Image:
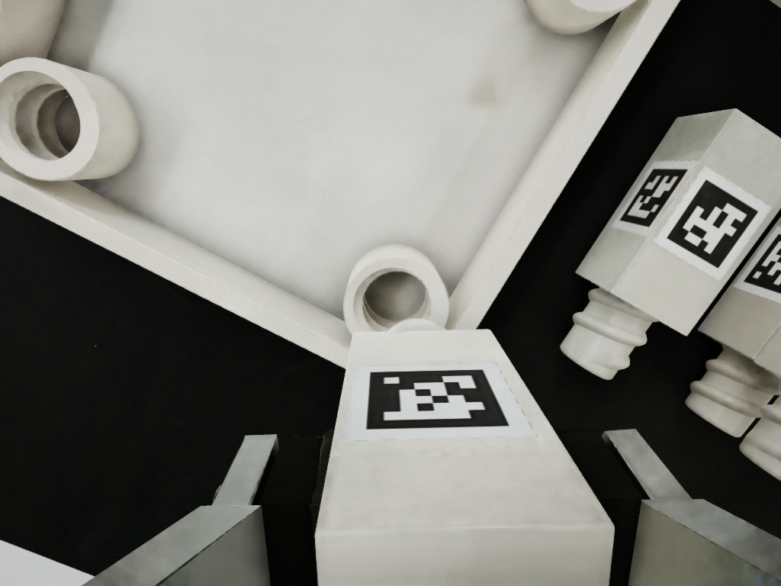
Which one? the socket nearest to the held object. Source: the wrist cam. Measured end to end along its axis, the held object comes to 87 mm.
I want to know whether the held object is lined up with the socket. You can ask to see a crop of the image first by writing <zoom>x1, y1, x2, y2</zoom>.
<zoom>210, 130, 610, 530</zoom>
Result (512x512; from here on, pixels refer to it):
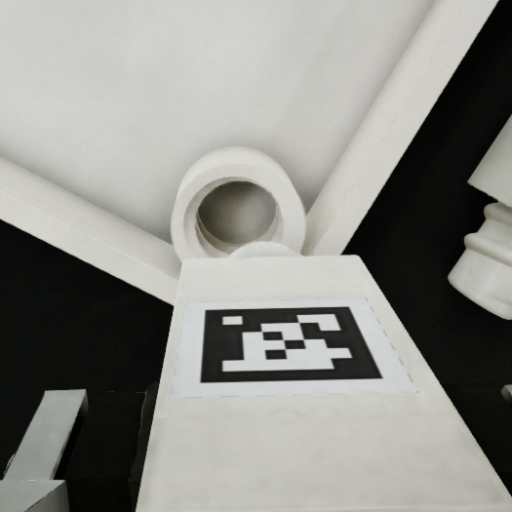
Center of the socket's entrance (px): (234,225)
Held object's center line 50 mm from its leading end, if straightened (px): (287,414)
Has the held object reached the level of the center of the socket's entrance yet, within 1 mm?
No
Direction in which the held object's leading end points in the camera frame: [-0.01, -0.25, 0.97]
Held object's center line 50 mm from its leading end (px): (284,415)
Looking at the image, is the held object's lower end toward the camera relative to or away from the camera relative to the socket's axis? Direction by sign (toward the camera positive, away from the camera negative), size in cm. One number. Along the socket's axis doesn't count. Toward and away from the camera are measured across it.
-0.85
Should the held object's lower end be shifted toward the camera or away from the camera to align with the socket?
Toward
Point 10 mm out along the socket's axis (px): (236,237)
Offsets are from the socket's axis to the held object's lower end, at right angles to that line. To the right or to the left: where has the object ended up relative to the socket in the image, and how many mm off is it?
To the right, 4.4 mm
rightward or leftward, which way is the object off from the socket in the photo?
rightward
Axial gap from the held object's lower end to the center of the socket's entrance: 1.89 cm
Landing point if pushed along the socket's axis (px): (257,256)
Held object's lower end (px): (263,284)
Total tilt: 0°
